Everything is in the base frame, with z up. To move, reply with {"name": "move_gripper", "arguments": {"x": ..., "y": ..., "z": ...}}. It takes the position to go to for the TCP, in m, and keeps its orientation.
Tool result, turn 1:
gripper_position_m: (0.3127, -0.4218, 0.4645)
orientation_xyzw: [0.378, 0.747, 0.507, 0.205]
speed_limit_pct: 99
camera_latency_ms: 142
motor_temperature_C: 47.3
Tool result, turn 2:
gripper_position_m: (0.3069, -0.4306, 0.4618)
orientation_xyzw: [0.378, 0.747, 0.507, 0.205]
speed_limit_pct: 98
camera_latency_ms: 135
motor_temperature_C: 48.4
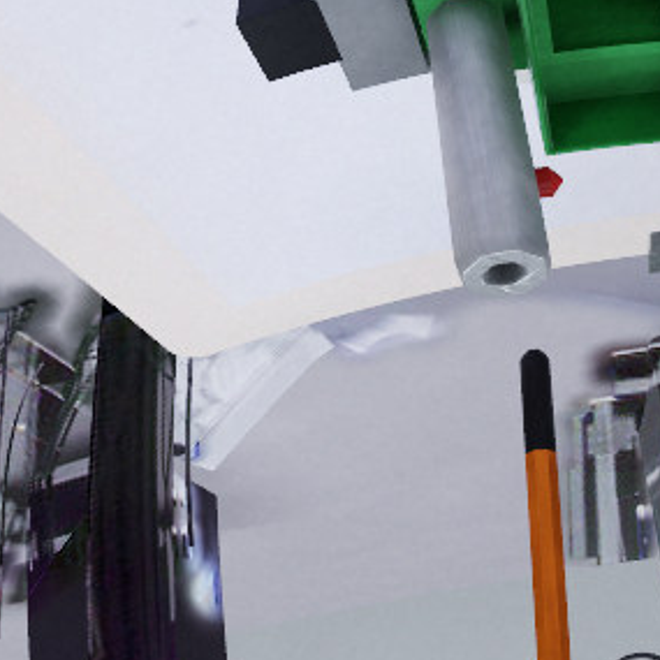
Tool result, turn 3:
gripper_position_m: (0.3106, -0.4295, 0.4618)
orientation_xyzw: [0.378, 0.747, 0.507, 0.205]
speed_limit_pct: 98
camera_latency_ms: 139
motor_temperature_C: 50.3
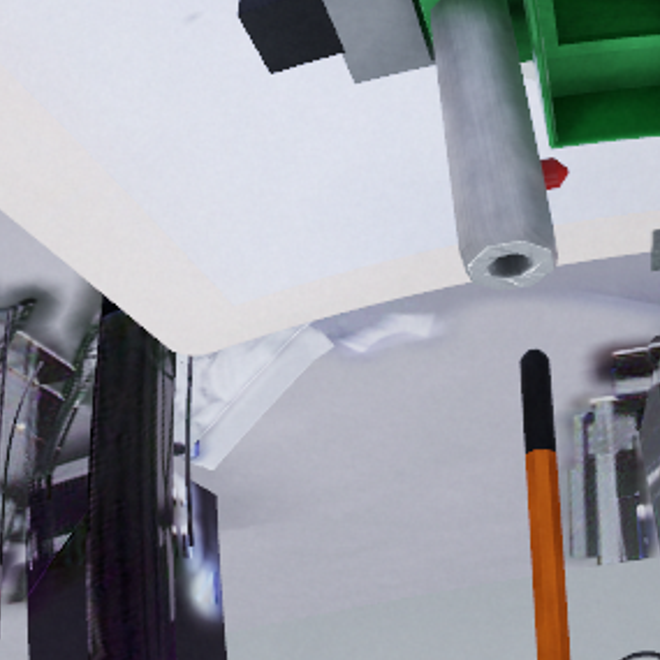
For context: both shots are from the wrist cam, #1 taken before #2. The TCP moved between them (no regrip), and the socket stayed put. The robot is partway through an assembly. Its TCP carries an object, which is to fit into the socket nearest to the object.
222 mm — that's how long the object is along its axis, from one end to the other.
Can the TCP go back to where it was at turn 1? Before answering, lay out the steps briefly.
Now at (0.3106, -0.4295, 0.4618)
Move by (0.0021, 0.0077, 0.0027)
x: 0.3106 + 0.0021 = 0.3127
y: -0.4295 + 0.0077 = -0.4218
z: 0.4618 + 0.0027 = 0.4645
=> {"name": "move_gripper", "arguments": {"x": 0.3127, "y": -0.4218, "z": 0.4645}}
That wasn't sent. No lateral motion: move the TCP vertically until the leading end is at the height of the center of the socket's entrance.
{"name": "move_gripper", "arguments": {"x": 0.3106, "y": -0.4295, "z": 0.4342}}
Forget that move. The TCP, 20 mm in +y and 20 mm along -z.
{"name": "move_gripper", "arguments": {"x": 0.3106, "y": -0.4095, "z": 0.4418}}
